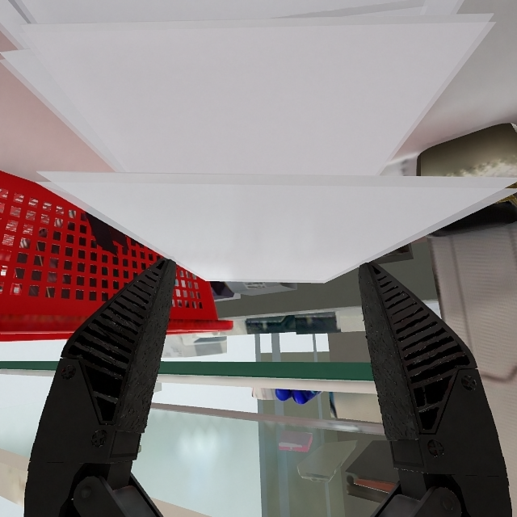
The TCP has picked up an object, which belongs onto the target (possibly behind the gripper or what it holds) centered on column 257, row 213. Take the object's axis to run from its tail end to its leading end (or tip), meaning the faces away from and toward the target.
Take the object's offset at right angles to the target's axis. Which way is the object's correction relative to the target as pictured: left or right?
Left
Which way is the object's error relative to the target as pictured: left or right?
Right
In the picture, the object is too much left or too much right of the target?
Too much right
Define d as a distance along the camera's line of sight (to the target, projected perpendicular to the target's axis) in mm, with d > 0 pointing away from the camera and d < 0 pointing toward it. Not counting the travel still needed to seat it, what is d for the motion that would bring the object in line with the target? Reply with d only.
-6
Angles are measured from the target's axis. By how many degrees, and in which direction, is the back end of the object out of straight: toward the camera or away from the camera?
4.3°, away from the camera
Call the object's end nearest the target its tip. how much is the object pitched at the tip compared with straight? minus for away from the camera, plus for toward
+4.3°
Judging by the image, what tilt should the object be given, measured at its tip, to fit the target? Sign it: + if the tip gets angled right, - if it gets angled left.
-3.7°
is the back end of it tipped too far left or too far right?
left
